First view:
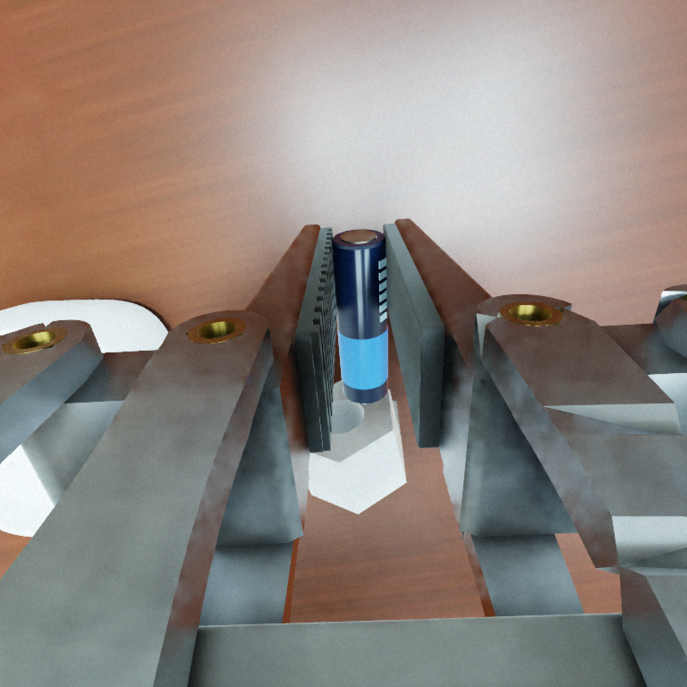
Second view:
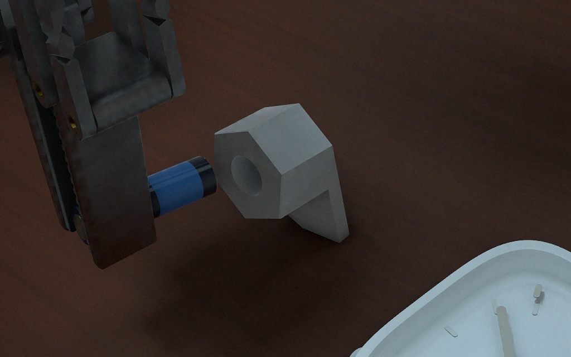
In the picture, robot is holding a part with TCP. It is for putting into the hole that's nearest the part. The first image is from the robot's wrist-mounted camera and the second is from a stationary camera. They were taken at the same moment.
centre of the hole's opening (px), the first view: [341, 416]
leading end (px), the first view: [365, 393]
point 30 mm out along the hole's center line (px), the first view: [316, 342]
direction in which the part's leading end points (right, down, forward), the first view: [0.06, 0.84, 0.54]
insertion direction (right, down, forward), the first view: [0.23, 0.80, 0.55]
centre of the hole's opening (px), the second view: [246, 176]
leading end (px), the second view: [210, 173]
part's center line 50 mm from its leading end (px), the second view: [80, 226]
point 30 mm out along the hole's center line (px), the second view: [181, 212]
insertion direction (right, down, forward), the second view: [0.69, -0.40, 0.60]
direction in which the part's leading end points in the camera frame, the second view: [0.80, -0.35, 0.48]
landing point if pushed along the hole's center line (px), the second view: [226, 163]
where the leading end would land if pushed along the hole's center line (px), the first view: [370, 411]

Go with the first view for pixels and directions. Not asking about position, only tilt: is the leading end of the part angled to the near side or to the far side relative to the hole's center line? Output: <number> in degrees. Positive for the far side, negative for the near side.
0

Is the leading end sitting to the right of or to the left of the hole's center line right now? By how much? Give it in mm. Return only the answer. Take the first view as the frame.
right, 9.5 mm

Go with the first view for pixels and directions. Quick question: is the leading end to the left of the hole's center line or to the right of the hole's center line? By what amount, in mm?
right, 9.5 mm

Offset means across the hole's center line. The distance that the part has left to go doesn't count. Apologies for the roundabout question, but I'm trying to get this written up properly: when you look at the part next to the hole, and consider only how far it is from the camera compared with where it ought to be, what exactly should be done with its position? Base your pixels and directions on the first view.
Move it farther from the camera

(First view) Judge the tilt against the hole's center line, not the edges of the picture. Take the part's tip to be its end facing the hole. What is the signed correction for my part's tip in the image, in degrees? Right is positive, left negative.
10°

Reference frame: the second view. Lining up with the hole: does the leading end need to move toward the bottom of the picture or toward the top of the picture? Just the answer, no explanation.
down
